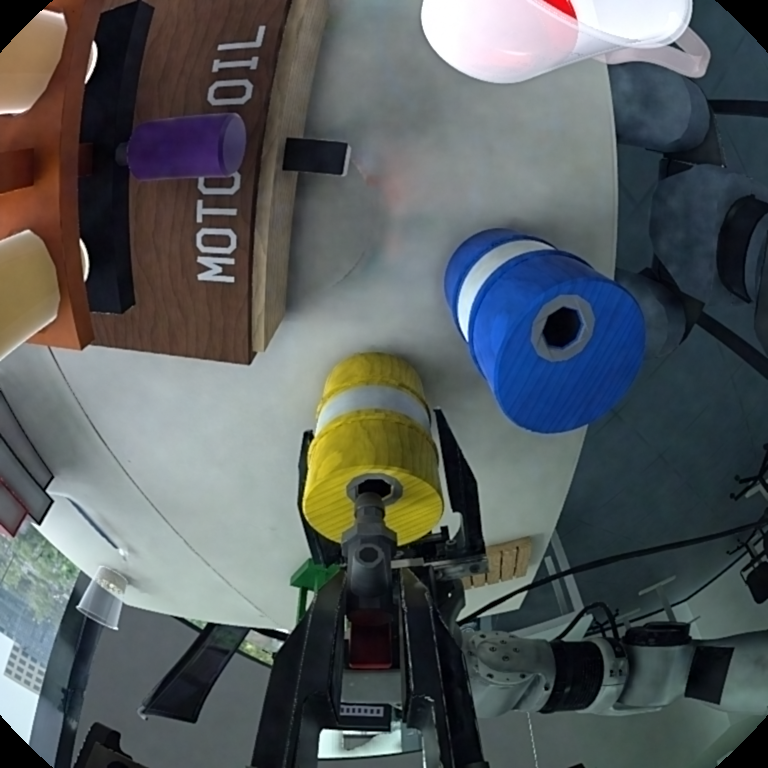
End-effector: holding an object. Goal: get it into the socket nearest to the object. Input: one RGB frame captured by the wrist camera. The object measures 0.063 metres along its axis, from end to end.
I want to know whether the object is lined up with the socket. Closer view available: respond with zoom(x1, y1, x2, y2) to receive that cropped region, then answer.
zoom(300, 460, 470, 630)
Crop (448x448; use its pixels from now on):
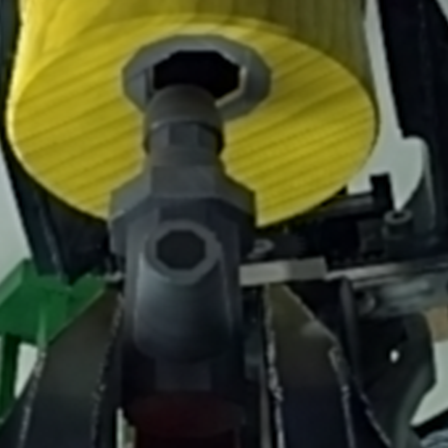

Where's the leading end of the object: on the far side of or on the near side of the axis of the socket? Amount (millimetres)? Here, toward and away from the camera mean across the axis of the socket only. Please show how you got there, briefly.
Leading end at [183, 105], socket at [196, 82]
Gap along the axis ≈ 1.8 mm
Pushed straight in, it lands at [183, 95]
Its miss has a component of 12.8 px to the far side
Scale that way ≈ 4.13 px/mm
Offset = 12.8 / 4.13 = 3.1 mm
Answer: 3.1 mm to the far side

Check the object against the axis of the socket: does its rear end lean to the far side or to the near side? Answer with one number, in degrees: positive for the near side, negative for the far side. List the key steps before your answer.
If it were straight, the object would be seen about 53° from end-on
It's seen about 48° from end-on
Its rear end leans 53 - 48 = 5° to the near side, so its leading end points to the far side
Answer: 5

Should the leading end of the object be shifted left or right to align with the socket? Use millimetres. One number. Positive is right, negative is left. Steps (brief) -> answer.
Leading end at [183, 105], socket at [196, 82]
Gap along the axis ≈ 1.8 mm
Pushed straight in, it lands at [183, 95]
Its miss has a component of 13.1 px left
Scale that way ≈ 6.75 px/mm
Offset = 13.1 / 6.75 = 1.9 mm
Answer: 1.9
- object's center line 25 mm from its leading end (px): [183, 243]
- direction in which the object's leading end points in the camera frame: [-0.03, -0.48, 0.88]
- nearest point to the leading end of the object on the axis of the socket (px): [196, 92]
